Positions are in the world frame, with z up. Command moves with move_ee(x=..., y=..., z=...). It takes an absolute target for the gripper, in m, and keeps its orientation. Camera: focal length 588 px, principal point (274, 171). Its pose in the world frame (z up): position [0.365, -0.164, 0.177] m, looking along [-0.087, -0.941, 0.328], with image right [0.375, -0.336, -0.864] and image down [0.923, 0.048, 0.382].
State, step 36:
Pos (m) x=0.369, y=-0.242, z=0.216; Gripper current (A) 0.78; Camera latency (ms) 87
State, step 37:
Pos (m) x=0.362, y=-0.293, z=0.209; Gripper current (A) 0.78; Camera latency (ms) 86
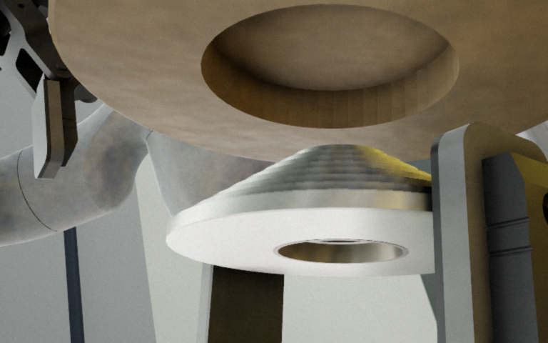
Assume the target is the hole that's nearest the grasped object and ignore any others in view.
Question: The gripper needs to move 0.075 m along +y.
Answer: move_ee(x=0.362, y=-0.218, z=0.209)

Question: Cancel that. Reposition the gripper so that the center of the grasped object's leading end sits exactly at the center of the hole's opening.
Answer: move_ee(x=0.341, y=-0.304, z=0.206)

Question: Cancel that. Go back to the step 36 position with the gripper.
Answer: move_ee(x=0.369, y=-0.242, z=0.216)
